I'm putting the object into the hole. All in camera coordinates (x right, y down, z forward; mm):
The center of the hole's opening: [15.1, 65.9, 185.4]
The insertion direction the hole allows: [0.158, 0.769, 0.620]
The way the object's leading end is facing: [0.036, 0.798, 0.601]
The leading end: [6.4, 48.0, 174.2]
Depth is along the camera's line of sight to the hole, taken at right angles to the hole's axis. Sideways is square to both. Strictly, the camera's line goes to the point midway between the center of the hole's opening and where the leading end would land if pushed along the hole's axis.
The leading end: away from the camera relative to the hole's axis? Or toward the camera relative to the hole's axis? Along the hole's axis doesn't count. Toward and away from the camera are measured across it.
away
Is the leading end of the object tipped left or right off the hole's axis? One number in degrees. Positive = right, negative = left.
-7.2
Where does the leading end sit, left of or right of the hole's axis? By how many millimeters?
left, 4.9 mm
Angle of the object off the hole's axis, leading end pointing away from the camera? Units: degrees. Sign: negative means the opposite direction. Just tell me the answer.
-0.9
